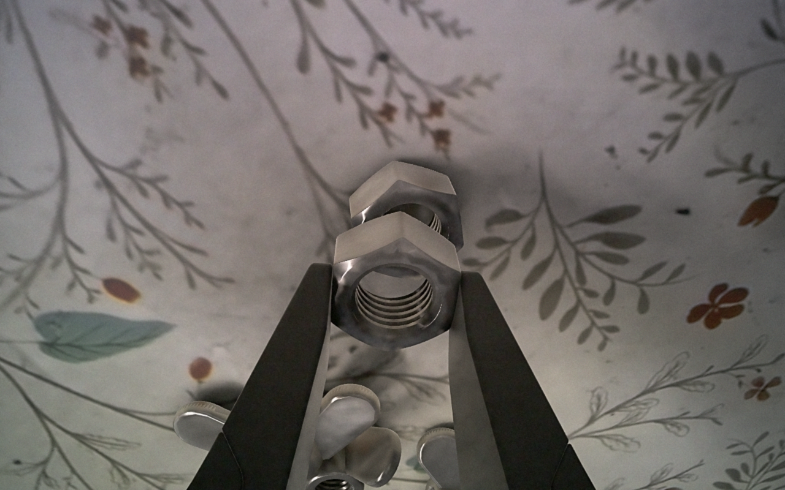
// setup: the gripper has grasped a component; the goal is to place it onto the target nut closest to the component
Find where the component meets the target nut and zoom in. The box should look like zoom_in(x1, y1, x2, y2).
zoom_in(220, 70, 520, 370)
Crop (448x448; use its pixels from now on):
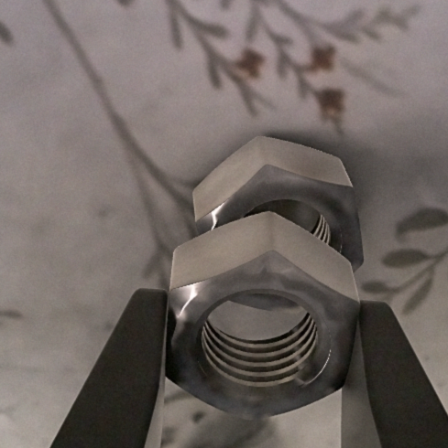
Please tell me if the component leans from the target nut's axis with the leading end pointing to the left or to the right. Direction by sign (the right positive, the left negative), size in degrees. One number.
4
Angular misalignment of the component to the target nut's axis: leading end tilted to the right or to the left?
right
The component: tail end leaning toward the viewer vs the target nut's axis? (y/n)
yes
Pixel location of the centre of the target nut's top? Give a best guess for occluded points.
(283, 247)
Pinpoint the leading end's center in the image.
(257, 292)
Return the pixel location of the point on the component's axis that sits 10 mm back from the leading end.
(260, 337)
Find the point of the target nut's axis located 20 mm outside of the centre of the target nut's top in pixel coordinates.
(305, 332)
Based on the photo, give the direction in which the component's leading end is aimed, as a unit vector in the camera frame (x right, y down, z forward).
[-0.03, -0.53, 0.85]
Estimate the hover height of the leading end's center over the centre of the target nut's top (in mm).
10.1
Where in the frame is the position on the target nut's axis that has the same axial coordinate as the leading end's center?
(293, 287)
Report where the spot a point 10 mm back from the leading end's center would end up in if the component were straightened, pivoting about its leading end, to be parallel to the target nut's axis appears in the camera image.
(266, 338)
